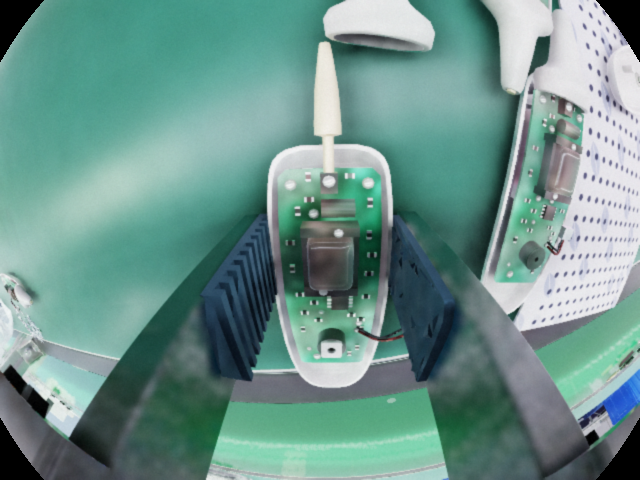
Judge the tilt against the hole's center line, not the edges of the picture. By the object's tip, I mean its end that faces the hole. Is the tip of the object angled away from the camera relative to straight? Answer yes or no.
yes
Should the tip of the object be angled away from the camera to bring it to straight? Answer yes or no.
no
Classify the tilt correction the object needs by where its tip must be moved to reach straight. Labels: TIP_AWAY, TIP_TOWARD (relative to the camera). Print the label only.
TIP_TOWARD
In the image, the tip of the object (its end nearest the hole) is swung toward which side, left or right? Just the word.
left
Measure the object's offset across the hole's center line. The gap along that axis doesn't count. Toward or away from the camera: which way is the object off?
Away from the camera
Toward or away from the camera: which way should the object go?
Toward the camera
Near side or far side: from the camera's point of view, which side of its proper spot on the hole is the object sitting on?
Far side
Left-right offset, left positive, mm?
13.3 mm
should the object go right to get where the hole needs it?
yes
